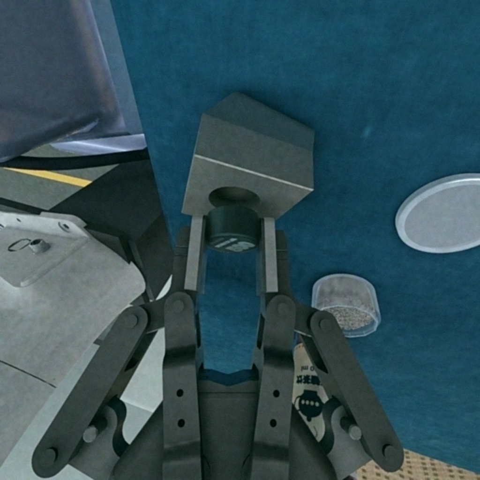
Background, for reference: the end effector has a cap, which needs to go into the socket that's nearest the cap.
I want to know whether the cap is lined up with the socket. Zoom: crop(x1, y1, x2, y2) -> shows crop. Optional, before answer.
crop(180, 160, 290, 270)
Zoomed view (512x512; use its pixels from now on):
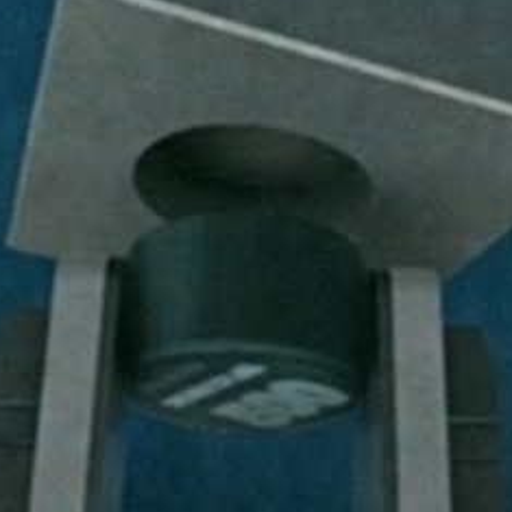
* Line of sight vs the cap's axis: 64 degrees
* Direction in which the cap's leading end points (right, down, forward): [0.02, -0.94, 0.34]
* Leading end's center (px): (247, 269)
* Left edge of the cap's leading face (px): (125, 262)
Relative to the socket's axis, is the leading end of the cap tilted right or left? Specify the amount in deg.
4 degrees left
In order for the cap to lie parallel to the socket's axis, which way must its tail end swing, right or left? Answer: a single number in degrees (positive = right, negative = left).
-4
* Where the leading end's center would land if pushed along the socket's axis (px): (255, 193)
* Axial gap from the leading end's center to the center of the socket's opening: 9.9 mm
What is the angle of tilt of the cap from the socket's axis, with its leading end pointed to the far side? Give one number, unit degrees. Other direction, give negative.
0
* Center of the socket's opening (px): (254, 193)
